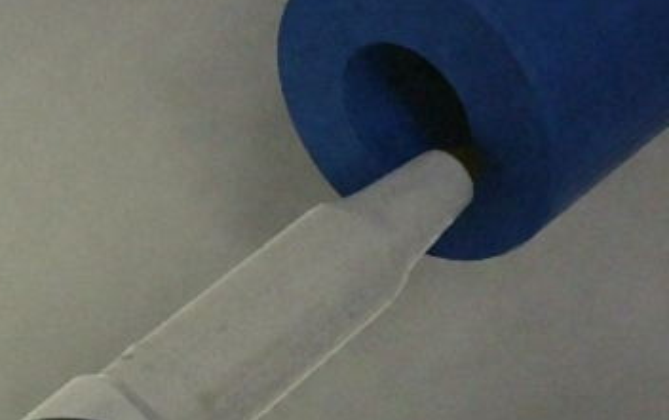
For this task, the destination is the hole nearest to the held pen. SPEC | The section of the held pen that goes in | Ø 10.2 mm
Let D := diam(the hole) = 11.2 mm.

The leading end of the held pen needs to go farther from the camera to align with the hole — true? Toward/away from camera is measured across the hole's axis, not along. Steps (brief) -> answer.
Leading end at (473, 156), hole at (404, 115)
Gap along the axis ≈ 0.1 mm
Pushed straight in, it lands at (474, 155)
Its miss has a component of 30.6 px closer to the camera
Scale that way ≈ 9.7 px/mm
Offset = 30.6 / 9.7 = 3.2 mm
Final answer: yes

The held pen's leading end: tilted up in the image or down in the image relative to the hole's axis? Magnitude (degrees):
2° up

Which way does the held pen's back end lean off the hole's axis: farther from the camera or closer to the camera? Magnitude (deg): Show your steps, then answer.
If it were straight, the held pen would be seen about 51° from end-on
It's seen about 56° from end-on
Its back end leans 56 - 51 = 5° farther from the camera, so its leading end points closer to the camera
Final answer: 5° farther
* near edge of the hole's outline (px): (447, 80)
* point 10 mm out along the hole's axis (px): (305, 189)
